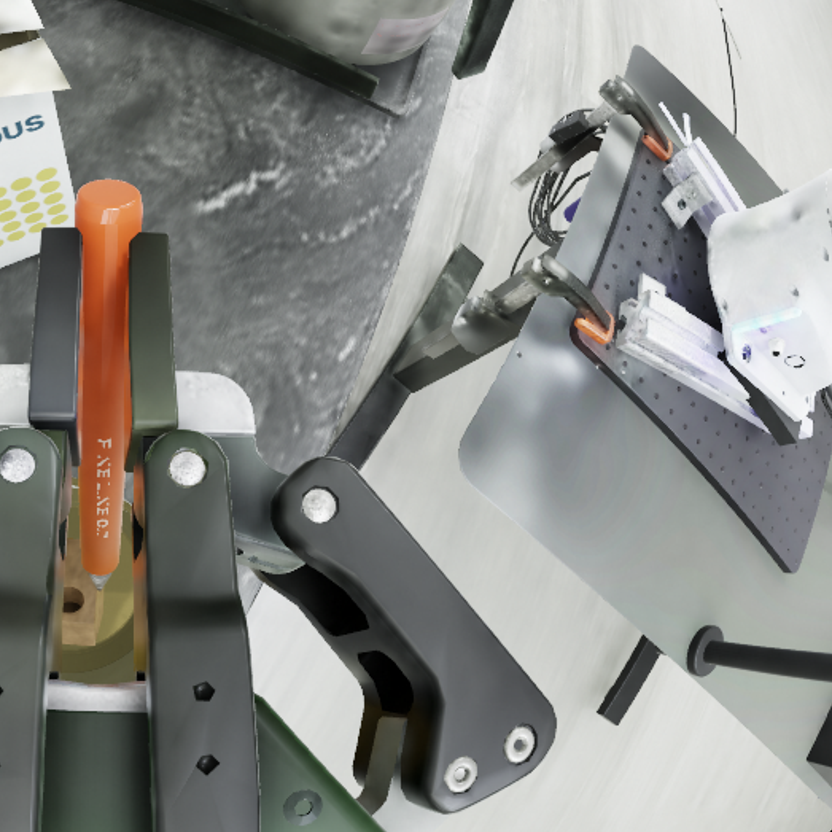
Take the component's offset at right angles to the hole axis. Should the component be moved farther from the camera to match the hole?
Yes
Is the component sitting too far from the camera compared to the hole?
No
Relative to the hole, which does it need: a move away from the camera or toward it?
away
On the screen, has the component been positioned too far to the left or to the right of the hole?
It has been positioned too far to the right.
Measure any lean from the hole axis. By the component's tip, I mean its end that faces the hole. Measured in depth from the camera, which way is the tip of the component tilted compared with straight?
Away from the camera
